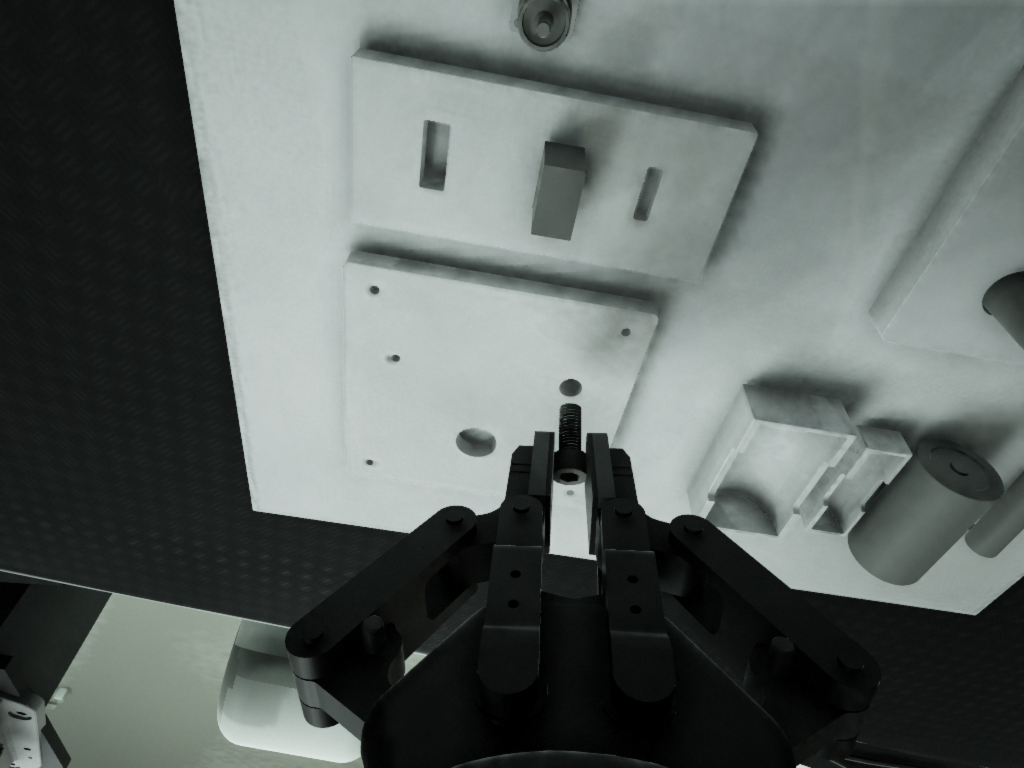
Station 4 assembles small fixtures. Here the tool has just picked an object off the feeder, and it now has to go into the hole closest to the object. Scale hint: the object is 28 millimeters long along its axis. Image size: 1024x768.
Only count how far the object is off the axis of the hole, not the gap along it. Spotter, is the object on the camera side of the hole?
Yes
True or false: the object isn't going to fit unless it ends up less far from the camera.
False
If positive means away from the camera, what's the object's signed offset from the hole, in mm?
-4.8 mm
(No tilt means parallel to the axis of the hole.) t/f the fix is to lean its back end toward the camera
true
